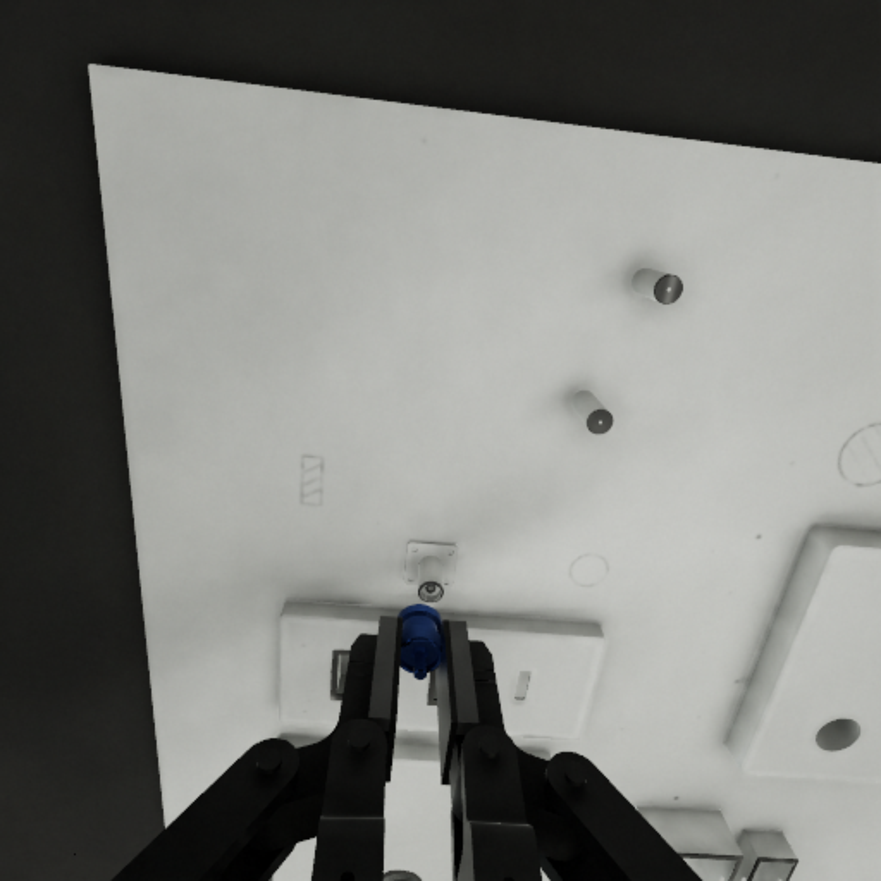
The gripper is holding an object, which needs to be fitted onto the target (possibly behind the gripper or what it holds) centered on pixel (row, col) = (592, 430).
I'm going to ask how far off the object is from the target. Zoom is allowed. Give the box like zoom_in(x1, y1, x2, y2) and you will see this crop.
zoom_in(290, 530, 470, 710)
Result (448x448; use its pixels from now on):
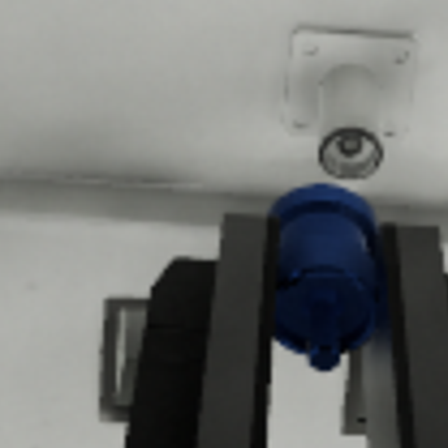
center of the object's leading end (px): (320, 228)
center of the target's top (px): (350, 156)
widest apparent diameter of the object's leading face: 117 px
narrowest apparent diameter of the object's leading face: 94 px
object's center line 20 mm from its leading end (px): (321, 345)
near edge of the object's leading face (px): (320, 180)
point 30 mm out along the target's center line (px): (352, 321)
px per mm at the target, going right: 7.7
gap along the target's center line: 0.010 m
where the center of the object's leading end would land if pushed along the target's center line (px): (321, 176)

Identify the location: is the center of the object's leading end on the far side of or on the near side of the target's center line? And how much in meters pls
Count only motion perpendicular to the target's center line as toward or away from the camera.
far side, 0.003 m

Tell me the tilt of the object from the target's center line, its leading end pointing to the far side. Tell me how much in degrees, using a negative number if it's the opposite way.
+1

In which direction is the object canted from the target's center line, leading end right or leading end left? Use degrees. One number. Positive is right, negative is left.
-1
